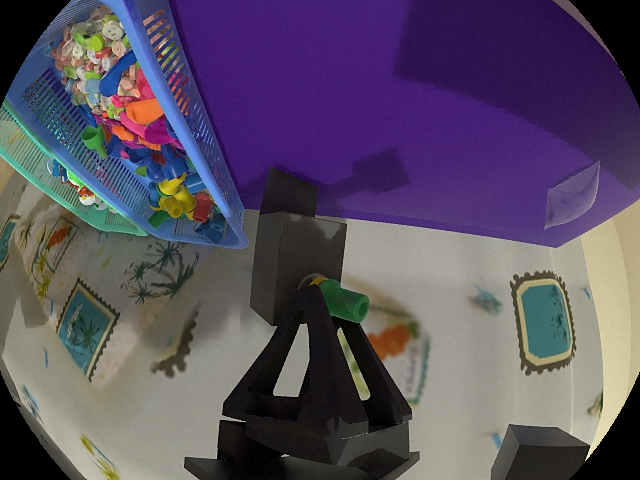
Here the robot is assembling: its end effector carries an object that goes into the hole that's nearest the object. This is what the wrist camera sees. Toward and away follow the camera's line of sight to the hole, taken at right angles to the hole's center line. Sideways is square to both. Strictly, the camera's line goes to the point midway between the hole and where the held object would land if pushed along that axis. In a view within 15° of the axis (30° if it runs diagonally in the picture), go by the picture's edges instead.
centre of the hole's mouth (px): [314, 293]
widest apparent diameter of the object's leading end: 38 px
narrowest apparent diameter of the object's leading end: 23 px
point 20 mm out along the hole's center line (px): [333, 301]
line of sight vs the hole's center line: 36°
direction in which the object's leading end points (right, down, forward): [-0.75, -0.10, 0.65]
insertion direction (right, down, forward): [-0.57, -0.04, 0.82]
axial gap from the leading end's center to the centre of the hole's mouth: 12 mm
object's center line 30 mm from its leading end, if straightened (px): [351, 308]
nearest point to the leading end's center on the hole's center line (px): [324, 297]
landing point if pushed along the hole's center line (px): [306, 290]

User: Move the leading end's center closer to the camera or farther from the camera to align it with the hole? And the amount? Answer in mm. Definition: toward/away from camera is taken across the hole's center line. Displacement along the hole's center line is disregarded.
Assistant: farther, 6 mm

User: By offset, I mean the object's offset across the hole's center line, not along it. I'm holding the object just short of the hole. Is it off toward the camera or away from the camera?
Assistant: It's off toward the camera.

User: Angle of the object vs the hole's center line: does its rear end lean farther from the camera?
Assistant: yes

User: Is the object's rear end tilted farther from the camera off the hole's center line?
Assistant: yes
